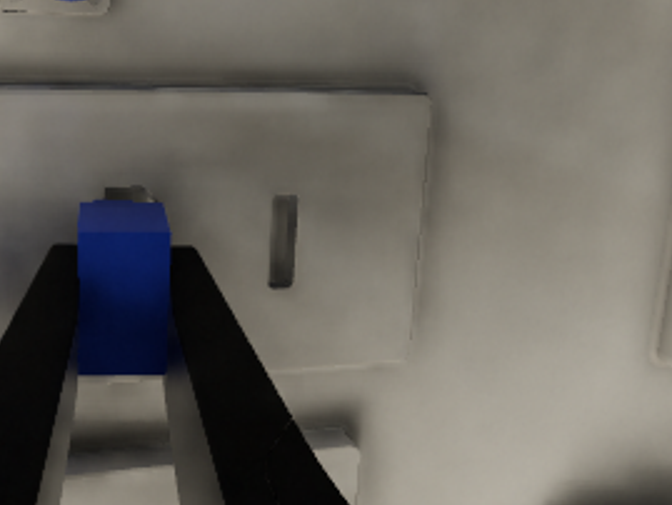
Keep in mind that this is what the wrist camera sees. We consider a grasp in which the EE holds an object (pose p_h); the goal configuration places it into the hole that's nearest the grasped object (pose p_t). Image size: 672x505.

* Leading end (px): [119, 249]
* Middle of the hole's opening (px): [133, 242]
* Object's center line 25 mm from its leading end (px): [123, 304]
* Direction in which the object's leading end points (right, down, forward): [-0.09, -0.33, 0.94]
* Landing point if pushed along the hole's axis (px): [115, 246]

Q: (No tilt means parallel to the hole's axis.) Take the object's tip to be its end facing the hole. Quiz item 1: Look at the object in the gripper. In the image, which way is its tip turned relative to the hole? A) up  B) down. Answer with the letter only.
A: A

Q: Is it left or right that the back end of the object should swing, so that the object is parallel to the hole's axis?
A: Right

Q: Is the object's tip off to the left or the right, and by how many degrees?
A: The right, 12°

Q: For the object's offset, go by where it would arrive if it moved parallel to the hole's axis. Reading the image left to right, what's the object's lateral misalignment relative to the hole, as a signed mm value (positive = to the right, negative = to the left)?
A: -3.0 mm

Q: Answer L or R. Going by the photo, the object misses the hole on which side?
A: L
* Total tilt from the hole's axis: 13°
